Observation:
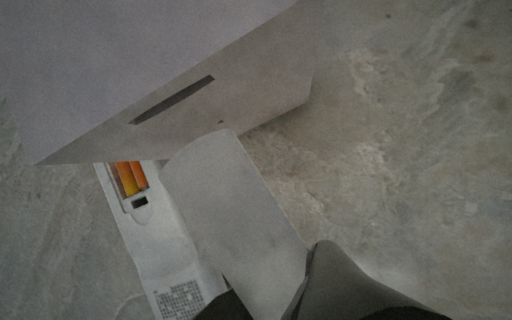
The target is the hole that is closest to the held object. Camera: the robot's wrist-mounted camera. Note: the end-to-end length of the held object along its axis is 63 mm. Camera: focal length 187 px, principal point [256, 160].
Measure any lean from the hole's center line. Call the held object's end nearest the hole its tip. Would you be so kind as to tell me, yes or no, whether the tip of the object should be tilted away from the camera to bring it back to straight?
Yes
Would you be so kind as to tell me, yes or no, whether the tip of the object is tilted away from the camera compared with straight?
No
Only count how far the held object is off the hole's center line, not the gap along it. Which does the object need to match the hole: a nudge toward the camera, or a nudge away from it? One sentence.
It needs a nudge toward the camera.
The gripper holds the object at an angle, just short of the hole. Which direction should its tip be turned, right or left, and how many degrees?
Right, 11 degrees
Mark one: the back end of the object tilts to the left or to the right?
right
